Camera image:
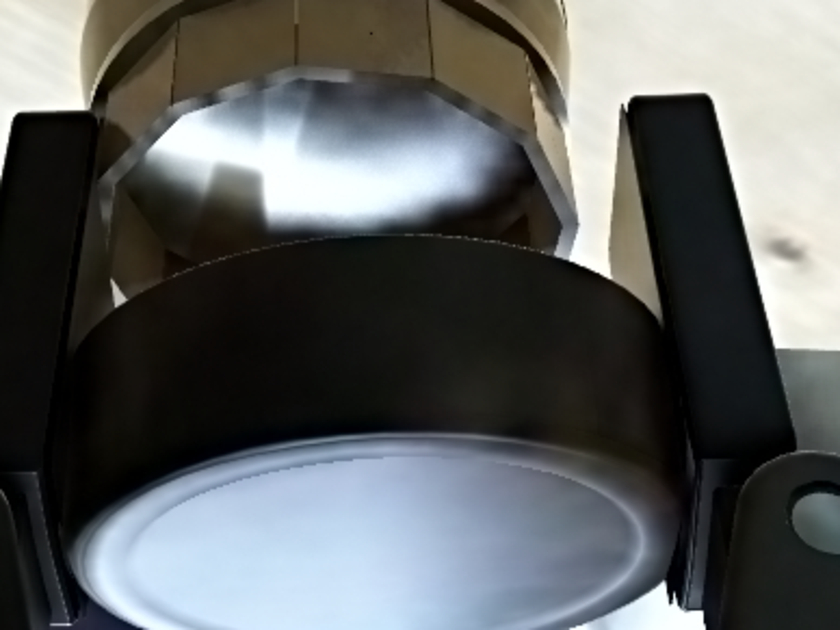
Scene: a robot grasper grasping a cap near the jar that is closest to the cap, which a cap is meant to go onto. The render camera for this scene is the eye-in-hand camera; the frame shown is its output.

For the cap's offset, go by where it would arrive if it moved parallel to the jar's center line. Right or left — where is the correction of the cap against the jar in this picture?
Left
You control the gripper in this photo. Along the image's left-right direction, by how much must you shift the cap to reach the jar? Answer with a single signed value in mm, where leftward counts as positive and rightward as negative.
+3.1 mm
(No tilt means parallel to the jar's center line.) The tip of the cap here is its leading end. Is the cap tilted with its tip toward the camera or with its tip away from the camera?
It's tilted 12° with its tip toward the camera.
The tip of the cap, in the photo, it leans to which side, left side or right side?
left
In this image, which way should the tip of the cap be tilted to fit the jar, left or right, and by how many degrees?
Right, 2 degrees
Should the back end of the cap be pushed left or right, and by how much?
Left, 2°
